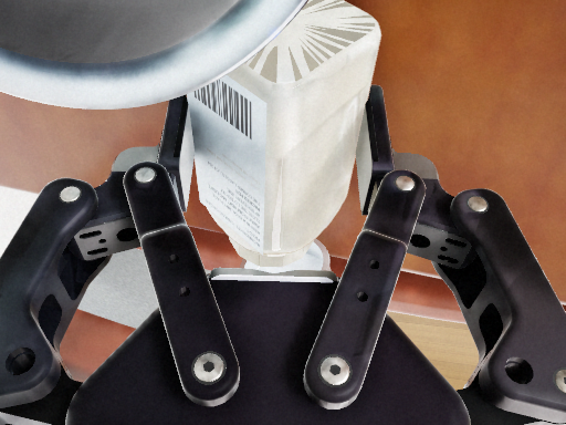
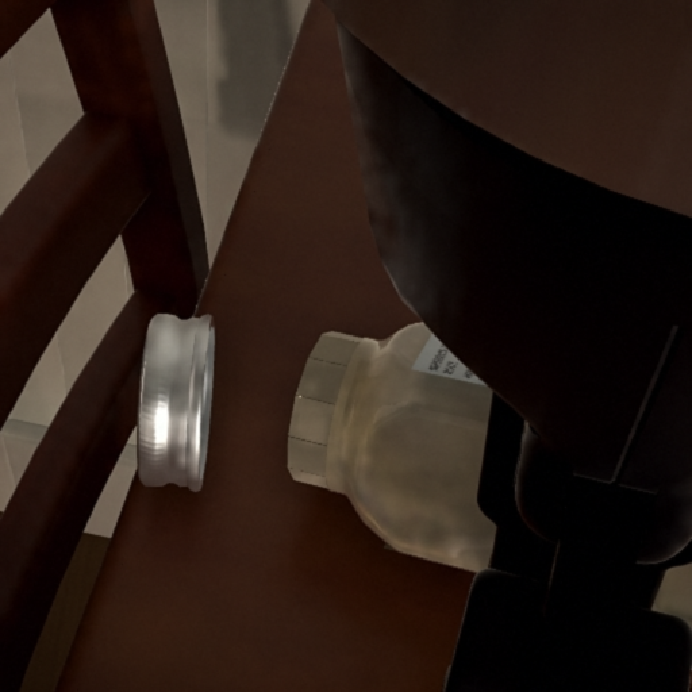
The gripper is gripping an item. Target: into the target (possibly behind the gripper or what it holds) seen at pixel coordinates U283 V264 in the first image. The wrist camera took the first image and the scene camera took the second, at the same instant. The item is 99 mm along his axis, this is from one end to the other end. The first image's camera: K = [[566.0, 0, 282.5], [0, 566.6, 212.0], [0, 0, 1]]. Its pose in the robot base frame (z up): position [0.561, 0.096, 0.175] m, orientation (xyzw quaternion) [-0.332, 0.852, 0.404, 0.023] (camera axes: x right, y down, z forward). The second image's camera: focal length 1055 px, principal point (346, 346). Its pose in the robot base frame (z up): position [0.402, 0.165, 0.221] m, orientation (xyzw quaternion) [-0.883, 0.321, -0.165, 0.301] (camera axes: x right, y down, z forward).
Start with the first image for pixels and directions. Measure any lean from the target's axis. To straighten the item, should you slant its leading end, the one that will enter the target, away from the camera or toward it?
toward
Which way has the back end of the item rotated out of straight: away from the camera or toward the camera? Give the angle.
Toward the camera, 15°
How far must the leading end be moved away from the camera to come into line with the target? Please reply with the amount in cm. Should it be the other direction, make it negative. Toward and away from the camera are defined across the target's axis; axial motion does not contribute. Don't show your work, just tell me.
0.4
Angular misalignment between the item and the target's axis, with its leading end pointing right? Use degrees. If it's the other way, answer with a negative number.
-11
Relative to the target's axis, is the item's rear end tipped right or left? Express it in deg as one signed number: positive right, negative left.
11
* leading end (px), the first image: (271, 231)
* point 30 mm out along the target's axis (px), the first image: (268, 214)
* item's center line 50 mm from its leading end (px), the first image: (275, 146)
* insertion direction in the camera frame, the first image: [0.21, 0.74, 0.64]
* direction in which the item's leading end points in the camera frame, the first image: [-0.04, 0.60, 0.80]
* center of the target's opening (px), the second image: (206, 402)
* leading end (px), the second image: (313, 404)
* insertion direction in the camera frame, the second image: [-1.00, -0.07, -0.07]
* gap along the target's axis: 2.4 cm
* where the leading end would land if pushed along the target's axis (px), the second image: (206, 398)
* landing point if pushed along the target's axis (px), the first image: (283, 271)
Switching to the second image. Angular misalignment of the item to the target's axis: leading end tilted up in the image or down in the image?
up
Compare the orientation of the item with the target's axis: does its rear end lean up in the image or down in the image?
down
